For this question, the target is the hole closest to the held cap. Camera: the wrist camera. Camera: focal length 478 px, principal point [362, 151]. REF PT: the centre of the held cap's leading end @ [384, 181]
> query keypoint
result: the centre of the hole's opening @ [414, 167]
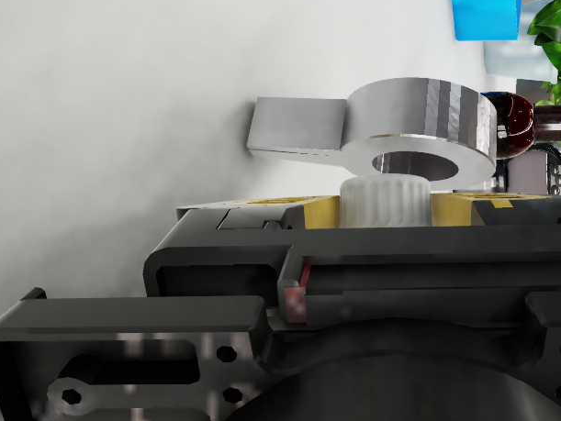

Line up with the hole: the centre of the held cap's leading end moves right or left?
right
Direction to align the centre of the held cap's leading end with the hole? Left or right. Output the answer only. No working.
right
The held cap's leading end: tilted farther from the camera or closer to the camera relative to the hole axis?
closer
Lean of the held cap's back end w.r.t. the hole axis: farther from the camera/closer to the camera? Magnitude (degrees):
farther, 7.3°
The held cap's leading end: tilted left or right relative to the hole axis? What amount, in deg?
left, 7.6°
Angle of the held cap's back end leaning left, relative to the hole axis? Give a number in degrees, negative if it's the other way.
-7.6
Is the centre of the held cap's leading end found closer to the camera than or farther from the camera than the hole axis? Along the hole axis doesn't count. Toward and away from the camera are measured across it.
closer
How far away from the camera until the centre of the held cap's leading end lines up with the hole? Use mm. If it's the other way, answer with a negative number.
11.5
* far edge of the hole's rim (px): [412, 180]
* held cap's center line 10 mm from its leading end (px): [385, 212]
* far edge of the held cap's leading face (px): [384, 189]
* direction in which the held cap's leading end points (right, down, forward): [-0.02, -0.97, 0.25]
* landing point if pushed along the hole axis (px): [387, 153]
